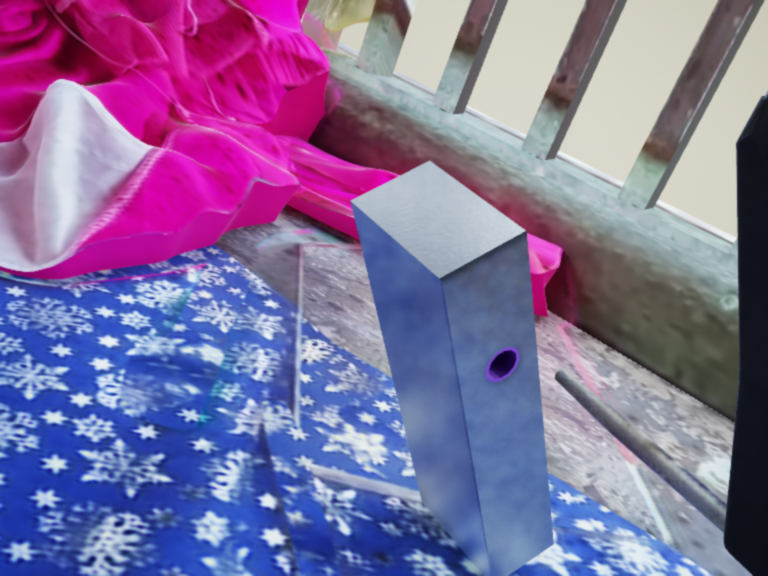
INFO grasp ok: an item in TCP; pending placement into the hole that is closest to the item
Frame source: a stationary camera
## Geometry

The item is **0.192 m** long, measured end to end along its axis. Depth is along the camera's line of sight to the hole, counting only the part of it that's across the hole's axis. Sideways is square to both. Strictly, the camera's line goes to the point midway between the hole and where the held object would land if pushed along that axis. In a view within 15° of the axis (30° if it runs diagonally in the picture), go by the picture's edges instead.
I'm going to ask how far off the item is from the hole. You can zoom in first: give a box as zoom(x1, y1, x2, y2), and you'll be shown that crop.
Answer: zoom(460, 280, 670, 490)
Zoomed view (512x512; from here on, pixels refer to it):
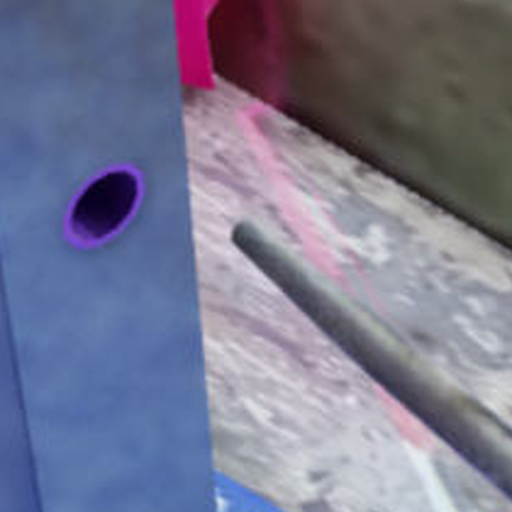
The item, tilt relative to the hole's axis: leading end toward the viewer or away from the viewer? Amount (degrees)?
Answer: toward, 0.2 degrees
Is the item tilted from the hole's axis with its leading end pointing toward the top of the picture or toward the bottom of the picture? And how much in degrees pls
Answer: 0.0 degrees
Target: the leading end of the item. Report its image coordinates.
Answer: (237, 227)
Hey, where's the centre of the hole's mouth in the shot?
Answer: (104, 206)
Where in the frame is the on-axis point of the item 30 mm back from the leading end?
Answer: (474, 432)
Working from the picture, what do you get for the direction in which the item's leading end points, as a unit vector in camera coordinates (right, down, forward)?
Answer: [-0.52, -0.50, 0.69]
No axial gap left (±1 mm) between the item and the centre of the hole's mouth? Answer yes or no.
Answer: no
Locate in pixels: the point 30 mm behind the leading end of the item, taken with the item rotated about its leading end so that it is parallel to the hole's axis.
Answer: (473, 431)
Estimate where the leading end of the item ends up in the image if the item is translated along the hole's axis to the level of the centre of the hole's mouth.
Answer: (139, 142)
